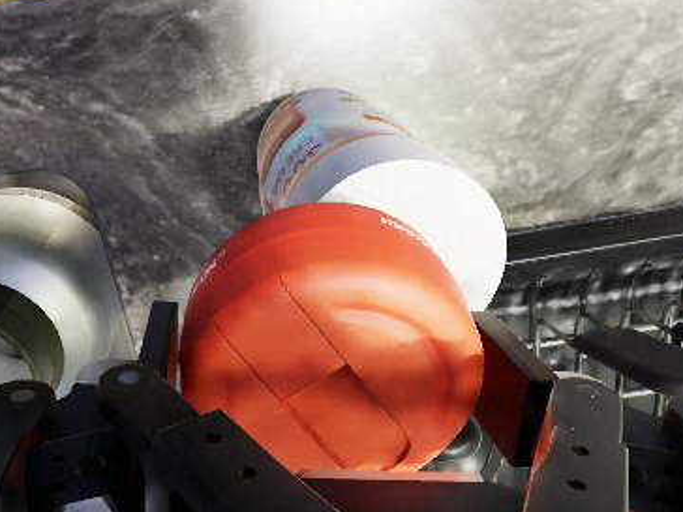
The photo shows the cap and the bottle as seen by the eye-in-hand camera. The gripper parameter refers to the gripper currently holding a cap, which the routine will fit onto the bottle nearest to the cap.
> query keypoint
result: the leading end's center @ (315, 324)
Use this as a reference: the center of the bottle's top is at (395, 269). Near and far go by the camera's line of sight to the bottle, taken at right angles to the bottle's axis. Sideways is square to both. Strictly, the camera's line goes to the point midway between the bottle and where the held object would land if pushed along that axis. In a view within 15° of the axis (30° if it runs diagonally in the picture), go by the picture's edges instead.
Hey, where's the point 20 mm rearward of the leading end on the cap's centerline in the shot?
(326, 370)

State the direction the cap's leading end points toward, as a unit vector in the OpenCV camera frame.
[-0.01, -0.49, 0.87]

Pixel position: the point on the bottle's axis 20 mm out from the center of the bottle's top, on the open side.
(415, 298)

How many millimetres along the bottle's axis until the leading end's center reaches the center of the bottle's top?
19.3 mm

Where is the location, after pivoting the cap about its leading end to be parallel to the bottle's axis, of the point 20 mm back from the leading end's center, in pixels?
(327, 363)

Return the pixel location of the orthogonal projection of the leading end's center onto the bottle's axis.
(414, 297)

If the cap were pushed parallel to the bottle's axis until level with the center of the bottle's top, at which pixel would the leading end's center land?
(306, 294)

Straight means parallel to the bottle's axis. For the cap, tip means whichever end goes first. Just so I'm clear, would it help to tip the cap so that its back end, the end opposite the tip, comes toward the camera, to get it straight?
Yes

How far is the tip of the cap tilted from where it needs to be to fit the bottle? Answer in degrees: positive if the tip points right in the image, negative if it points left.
+3°

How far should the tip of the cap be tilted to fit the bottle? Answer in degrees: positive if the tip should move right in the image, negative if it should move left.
-3°
